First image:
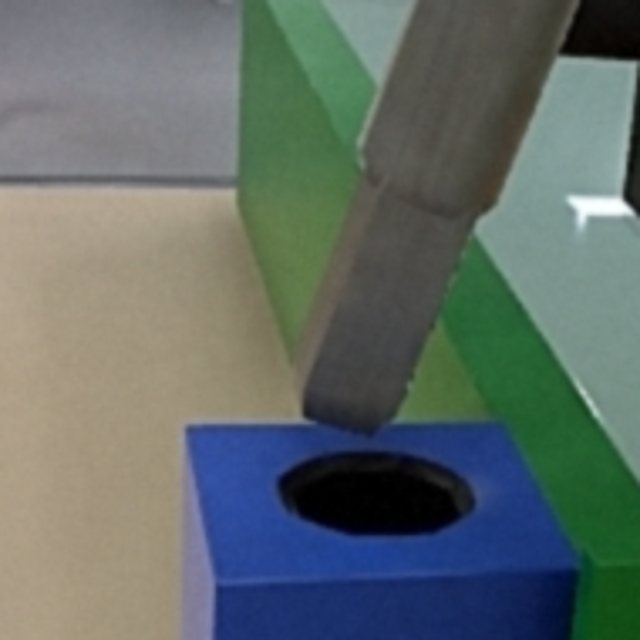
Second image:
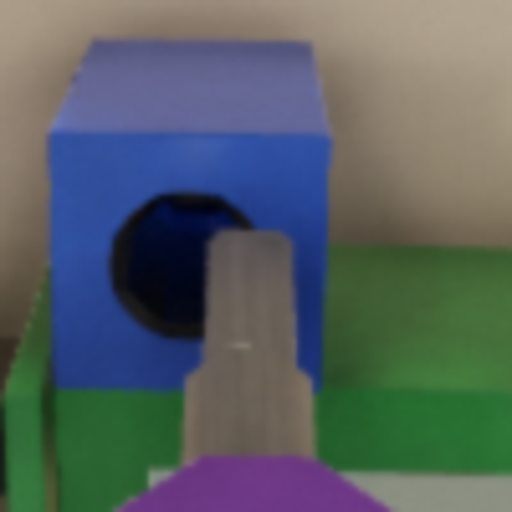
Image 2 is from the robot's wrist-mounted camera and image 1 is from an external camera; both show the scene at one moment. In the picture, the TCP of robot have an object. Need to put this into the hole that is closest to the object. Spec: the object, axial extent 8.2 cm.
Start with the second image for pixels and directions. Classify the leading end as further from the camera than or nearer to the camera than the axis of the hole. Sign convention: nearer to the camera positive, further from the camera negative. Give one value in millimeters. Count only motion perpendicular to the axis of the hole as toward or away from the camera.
3.1
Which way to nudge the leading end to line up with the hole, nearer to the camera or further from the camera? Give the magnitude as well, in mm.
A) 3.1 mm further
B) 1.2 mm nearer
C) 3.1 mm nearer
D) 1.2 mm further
A
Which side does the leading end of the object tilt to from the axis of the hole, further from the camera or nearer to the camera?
Nearer
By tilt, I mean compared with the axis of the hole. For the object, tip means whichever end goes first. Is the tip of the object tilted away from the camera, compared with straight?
No
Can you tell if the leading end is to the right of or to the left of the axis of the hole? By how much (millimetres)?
Right, 6.1 mm
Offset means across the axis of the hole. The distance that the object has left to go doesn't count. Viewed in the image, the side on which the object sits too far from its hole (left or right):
Right
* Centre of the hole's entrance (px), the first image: [377, 492]
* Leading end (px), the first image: [332, 414]
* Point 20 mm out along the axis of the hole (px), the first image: [392, 261]
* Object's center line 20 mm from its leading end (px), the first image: [418, 197]
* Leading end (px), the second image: [249, 254]
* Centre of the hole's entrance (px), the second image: [187, 267]
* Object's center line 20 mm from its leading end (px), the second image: [248, 384]
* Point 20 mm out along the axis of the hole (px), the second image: [180, 339]
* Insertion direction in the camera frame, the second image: [-0.05, -0.43, 0.90]
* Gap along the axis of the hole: 4.2 mm
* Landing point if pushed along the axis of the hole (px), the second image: [249, 241]
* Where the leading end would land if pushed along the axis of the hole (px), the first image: [330, 460]
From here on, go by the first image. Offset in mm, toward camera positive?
-5.6 mm
